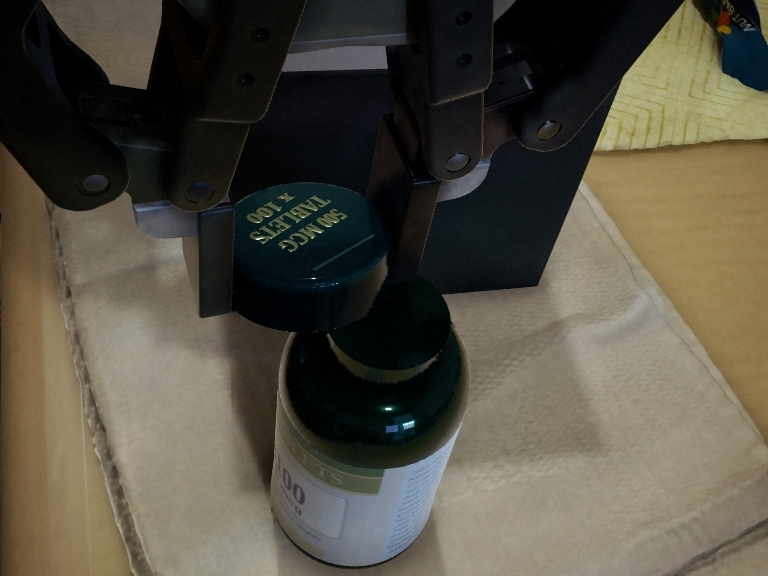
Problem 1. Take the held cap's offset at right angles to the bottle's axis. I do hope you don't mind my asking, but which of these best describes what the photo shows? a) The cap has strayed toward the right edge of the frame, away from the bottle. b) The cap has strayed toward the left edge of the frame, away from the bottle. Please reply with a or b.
b

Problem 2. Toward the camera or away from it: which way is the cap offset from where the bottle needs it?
Away

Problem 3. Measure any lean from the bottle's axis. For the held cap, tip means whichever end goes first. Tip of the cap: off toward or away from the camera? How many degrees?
Toward, 12°

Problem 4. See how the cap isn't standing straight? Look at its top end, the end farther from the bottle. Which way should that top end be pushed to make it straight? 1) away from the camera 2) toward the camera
2

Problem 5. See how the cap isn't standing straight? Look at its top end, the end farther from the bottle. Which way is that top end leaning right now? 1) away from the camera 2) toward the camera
1

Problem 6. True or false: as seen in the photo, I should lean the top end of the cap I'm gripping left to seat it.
False

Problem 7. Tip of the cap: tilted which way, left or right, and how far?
6° to the right

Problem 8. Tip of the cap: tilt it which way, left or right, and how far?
6° to the left
